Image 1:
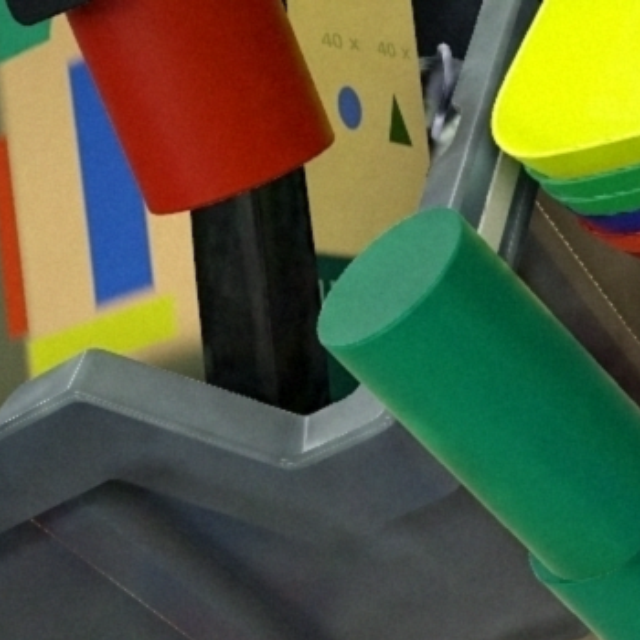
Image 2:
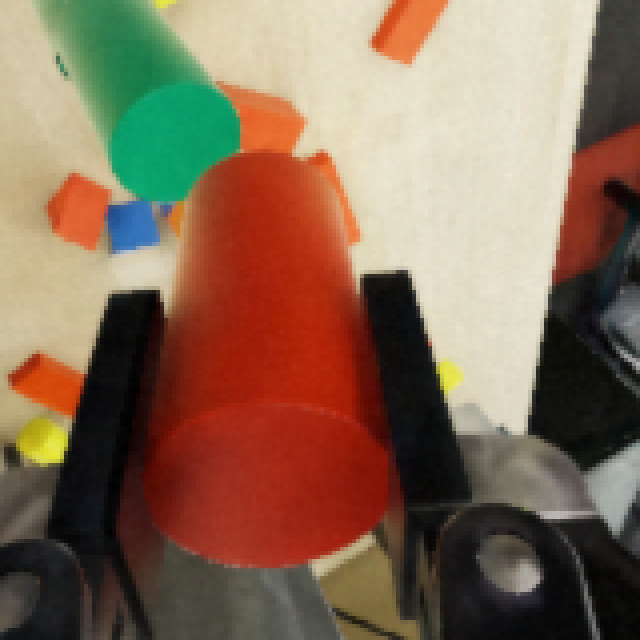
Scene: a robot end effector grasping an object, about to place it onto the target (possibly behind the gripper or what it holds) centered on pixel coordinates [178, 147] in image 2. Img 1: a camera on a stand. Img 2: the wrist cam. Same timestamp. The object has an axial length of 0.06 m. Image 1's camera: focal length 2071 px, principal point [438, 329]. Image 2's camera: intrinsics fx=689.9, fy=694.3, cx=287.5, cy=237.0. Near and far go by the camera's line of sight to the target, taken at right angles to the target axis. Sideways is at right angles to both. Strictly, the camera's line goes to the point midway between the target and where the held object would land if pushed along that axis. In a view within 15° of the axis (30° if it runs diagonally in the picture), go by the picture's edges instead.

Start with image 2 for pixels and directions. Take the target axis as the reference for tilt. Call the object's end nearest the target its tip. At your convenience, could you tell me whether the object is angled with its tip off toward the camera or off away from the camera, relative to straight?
Away

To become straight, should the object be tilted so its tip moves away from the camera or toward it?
It should be tilted so its tip moves toward the camera.

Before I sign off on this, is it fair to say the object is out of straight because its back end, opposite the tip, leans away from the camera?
No

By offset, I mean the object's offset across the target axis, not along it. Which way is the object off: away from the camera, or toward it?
away

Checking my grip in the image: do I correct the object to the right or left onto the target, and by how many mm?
Left, 6 mm

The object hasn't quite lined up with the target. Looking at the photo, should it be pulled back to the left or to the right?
It should be pulled back to the left.

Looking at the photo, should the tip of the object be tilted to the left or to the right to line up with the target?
To the left.
